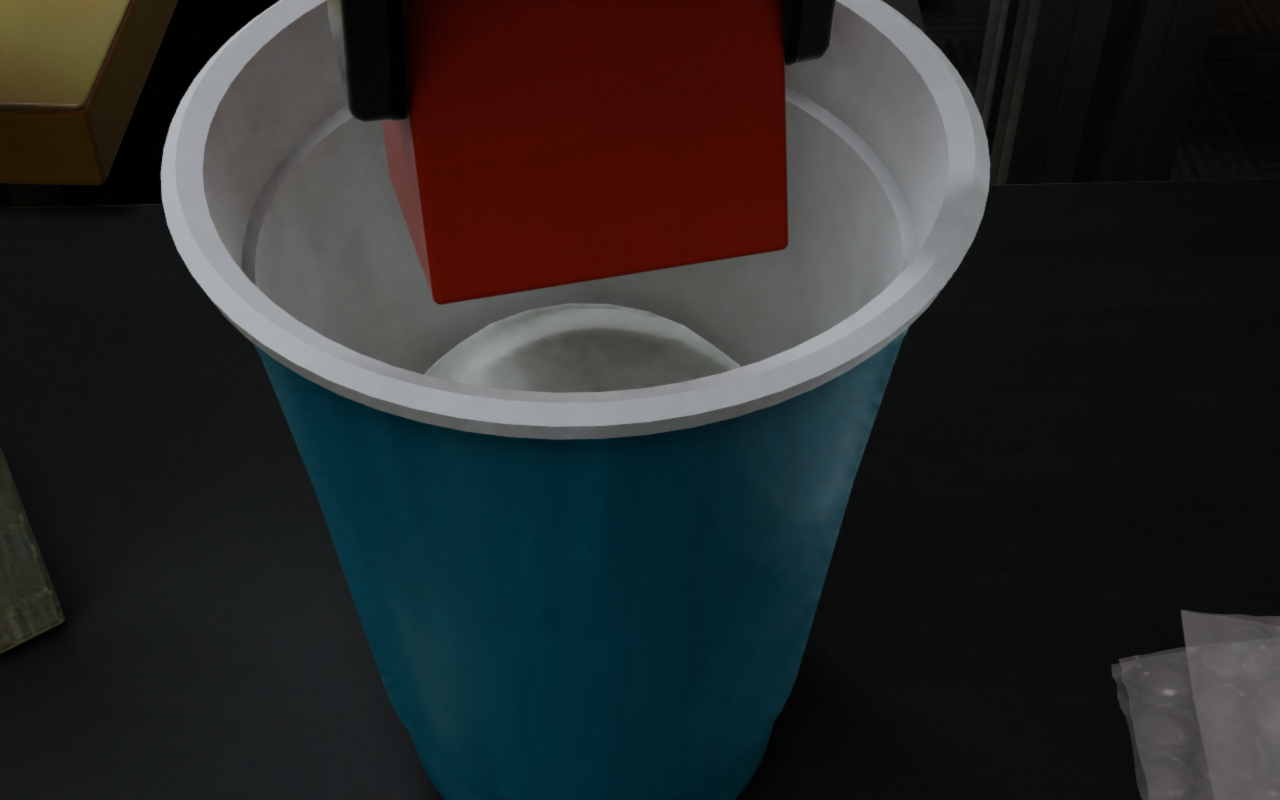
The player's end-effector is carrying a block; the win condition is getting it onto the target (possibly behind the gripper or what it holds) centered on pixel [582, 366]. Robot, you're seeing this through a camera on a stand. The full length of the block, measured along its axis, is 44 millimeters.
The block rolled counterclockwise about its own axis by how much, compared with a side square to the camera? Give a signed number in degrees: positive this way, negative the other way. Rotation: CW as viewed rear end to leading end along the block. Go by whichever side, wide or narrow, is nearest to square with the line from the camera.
+11
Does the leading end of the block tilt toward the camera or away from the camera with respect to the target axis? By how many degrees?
17° toward
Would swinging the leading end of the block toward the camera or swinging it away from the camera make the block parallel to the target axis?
away
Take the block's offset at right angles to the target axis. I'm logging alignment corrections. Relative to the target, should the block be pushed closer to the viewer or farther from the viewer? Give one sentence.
It should be pushed closer to the viewer.
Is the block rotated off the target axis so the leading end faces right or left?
right
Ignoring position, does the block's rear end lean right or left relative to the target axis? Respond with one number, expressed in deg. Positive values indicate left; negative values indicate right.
+3
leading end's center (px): [577, 213]
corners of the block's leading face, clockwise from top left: [389, 180], [693, 135], [790, 251], [434, 308]
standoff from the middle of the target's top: 26.2 mm
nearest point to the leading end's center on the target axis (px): [579, 221]
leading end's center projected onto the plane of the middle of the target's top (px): [581, 358]
